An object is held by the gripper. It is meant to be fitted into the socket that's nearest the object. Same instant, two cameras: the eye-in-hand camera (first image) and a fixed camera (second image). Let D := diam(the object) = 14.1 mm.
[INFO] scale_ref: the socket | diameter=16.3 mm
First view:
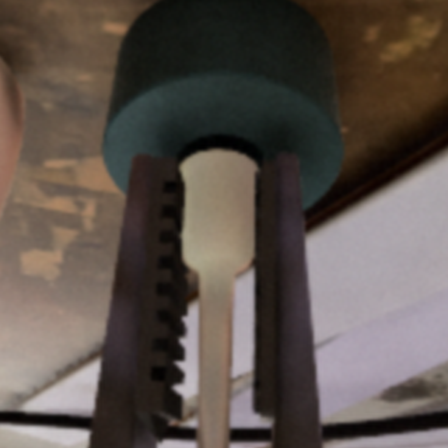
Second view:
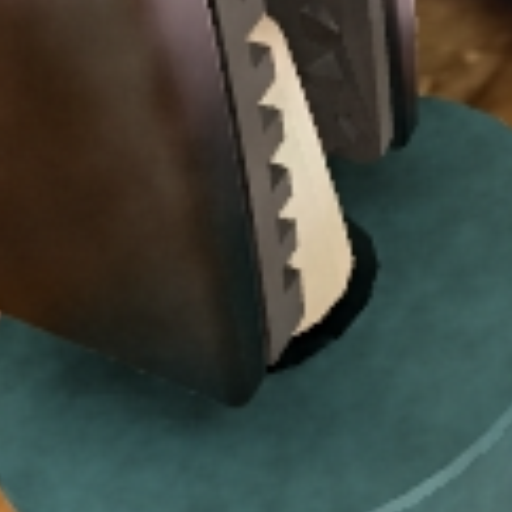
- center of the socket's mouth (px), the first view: (220, 164)
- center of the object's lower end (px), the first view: (218, 171)
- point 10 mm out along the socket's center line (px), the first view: (219, 208)
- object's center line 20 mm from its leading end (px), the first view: (216, 273)
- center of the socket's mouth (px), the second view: (262, 289)
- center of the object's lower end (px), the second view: (248, 272)
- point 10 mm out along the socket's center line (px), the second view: (213, 176)
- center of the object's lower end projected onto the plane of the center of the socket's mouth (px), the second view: (256, 292)
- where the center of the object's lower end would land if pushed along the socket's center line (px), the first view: (219, 163)
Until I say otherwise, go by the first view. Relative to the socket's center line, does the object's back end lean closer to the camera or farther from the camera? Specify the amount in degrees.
7° farther
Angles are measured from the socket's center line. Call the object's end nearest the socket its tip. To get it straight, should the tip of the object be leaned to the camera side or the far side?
Lean it 7° to the far side.
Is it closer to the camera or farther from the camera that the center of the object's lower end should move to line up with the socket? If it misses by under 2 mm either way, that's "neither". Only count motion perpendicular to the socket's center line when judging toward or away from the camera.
neither
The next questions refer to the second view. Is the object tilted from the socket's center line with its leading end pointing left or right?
left
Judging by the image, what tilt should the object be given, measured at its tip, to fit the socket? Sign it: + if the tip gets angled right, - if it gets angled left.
5°
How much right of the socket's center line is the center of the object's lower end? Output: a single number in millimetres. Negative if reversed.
0
